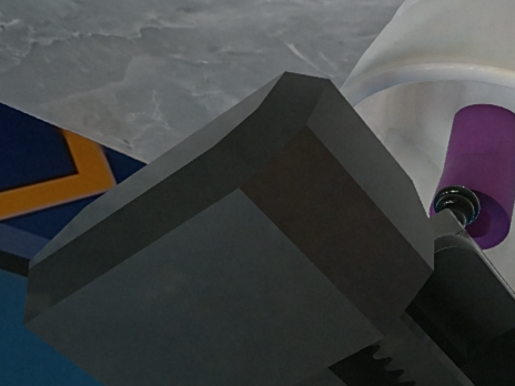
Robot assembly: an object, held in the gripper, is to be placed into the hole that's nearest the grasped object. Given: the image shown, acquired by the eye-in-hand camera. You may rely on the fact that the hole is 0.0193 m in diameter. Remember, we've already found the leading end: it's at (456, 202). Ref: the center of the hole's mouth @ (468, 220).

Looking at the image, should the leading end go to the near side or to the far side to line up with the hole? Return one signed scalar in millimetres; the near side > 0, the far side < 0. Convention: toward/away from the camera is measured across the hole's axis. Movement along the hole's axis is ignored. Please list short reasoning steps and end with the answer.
Leading end at (456, 202), hole at (468, 220)
Gap along the axis ≈ 5.2 mm
Pushed straight in, it lands at (459, 194)
Its miss has a component of 22.4 px to the near side
Scale that way ≈ 1.81 px/mm
Offset = 22.4 / 1.81 = 12.4 mm
=> -12.4
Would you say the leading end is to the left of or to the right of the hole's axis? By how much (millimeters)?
Left, 6.6 mm
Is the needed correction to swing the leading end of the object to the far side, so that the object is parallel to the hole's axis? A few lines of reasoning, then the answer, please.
If it were straight, the object would be seen about 43° from end-on
It's seen about 40° from end-on
Its back end leans 43 - 40 = 3° to the near side, so its leading end points to the far side
=> No
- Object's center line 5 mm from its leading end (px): (454, 211)
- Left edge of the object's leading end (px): (434, 196)
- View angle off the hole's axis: 44°
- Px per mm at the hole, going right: 2.4
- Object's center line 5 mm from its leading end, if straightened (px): (454, 211)
